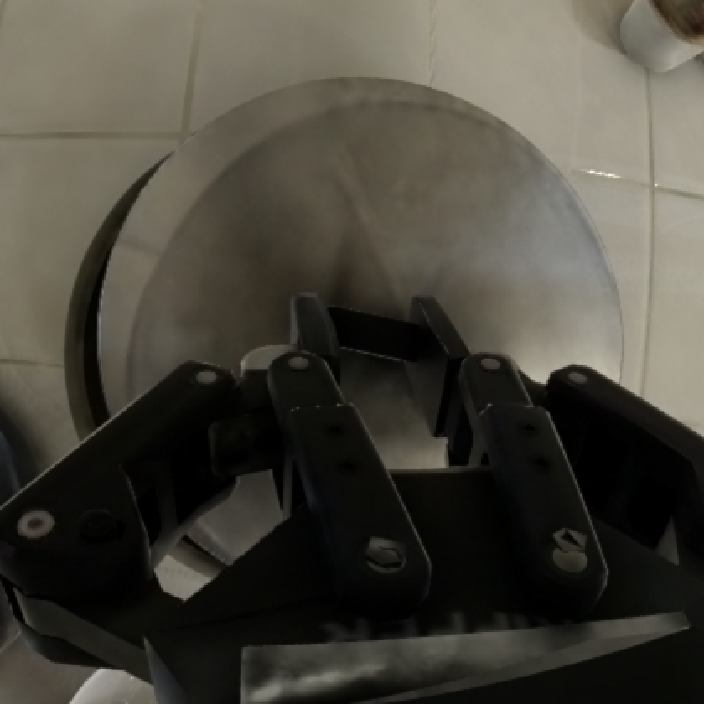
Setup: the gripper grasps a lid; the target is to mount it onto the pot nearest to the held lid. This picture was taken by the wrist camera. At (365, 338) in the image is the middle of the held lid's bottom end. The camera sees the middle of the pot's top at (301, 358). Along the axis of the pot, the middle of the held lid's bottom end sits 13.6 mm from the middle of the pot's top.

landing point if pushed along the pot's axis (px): (362, 337)
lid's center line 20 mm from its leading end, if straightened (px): (369, 338)
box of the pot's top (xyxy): [63, 111, 546, 598]
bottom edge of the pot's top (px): (298, 598)
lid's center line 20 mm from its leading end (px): (368, 336)
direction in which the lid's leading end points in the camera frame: [0.12, 0.00, 0.99]
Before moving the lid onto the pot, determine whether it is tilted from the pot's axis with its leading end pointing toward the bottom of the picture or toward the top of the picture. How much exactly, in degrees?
2° down
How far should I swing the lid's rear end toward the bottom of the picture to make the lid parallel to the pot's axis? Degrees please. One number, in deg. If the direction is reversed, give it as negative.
2
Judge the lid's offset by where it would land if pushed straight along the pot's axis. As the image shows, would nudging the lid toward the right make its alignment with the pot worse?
Yes
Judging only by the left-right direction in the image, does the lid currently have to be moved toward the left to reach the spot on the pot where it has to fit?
Yes
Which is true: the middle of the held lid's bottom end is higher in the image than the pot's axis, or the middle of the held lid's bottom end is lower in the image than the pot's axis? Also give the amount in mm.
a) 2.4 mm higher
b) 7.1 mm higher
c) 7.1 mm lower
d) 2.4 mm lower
b
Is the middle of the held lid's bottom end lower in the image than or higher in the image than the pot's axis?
higher
